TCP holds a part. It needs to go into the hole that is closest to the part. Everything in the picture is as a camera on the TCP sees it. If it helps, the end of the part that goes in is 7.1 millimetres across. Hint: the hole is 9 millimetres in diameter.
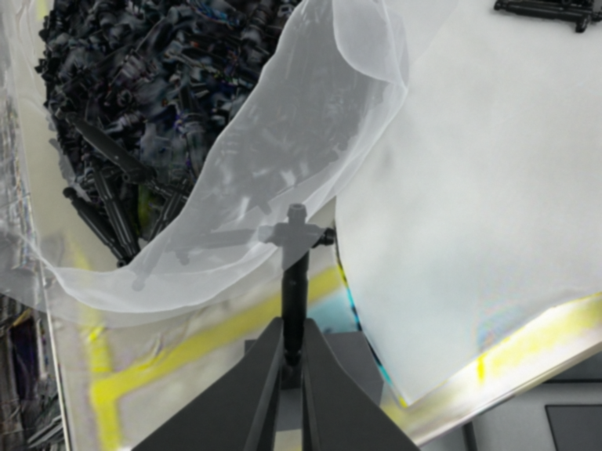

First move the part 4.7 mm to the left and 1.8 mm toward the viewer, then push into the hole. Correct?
Yes. It's already straight, so go ahead.
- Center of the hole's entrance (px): [278, 370]
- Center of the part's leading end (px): [292, 362]
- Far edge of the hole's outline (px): [279, 359]
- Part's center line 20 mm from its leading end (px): [293, 316]
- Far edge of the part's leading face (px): [292, 355]
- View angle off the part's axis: 43°
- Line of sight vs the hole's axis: 42°
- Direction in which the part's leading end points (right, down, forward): [-0.03, 0.91, 0.42]
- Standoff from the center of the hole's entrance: 1.7 mm
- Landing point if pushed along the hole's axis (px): [292, 365]
